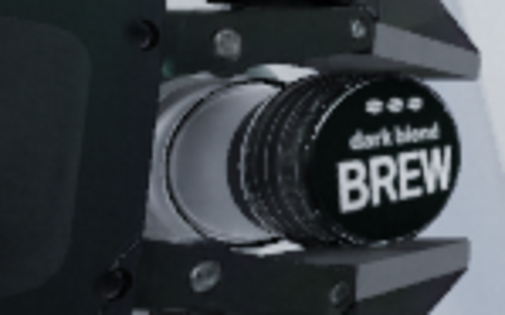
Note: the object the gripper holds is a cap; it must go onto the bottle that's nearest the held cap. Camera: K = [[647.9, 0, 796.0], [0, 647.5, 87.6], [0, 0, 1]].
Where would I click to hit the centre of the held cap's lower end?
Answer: (333,158)
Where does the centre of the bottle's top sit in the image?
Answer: (308,161)
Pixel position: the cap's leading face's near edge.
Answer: (235,160)
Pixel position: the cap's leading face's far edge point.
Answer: (409,157)
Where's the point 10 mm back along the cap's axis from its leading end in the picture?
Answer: (367,158)
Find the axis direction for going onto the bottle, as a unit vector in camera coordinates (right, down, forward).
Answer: [-0.97, 0.04, 0.25]
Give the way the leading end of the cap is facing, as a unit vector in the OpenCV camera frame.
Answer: [-0.95, 0.04, 0.31]
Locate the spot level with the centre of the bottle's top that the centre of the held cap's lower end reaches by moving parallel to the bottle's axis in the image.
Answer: (298,159)
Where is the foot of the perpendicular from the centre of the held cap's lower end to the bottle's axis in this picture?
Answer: (342,160)
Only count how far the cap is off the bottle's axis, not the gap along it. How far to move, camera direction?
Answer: 2.2 mm away from the camera.
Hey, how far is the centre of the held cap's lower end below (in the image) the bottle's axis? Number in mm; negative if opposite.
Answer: -0.5
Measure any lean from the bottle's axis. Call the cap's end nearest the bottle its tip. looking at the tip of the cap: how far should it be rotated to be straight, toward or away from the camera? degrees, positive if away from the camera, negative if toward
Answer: -3°
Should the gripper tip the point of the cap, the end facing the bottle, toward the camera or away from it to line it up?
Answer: Toward the camera
